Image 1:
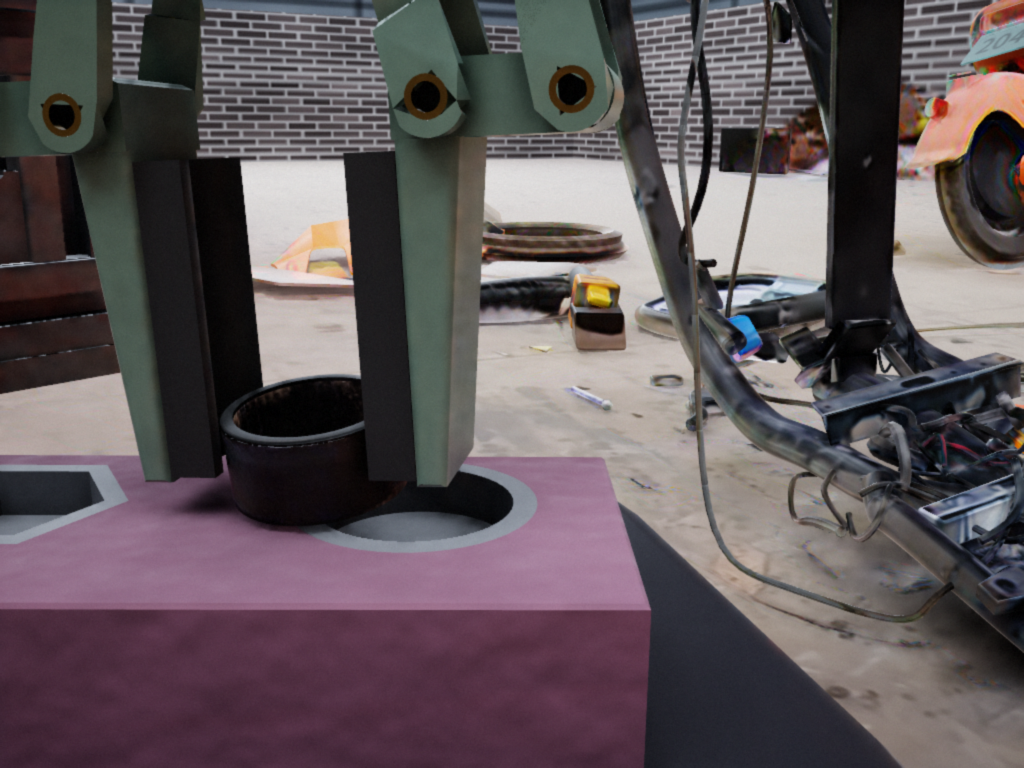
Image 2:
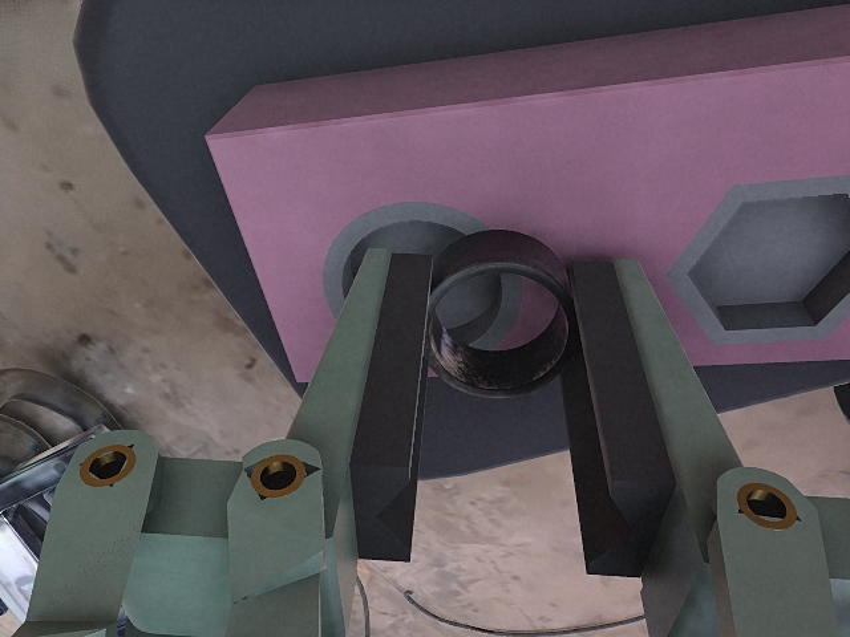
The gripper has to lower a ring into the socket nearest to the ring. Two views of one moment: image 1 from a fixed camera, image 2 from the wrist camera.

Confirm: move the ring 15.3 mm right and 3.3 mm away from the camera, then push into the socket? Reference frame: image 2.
Not yet. That move goes the wrong way. Swing the ring's rear end 3° left and 8° away from the camera, pivoting on its leading end. Shift the ring 15.3 mm left and 3.3 mm away from the camera. Then guide it straight in.
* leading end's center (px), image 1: (322, 483)
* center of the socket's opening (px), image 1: (414, 501)
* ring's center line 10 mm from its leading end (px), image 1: (314, 429)
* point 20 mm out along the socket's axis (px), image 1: (412, 388)
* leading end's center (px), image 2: (495, 297)
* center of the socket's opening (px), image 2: (421, 292)
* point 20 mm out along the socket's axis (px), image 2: (407, 353)
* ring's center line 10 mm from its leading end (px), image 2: (497, 322)
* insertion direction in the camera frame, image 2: [0.12, -0.60, 0.79]
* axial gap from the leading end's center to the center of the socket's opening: 3.1 mm
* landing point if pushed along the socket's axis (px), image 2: (496, 289)
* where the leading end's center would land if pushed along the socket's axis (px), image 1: (323, 500)
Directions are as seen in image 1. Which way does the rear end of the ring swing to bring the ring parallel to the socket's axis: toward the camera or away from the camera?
away
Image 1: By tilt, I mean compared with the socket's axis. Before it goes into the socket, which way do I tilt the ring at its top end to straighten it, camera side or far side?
Far side
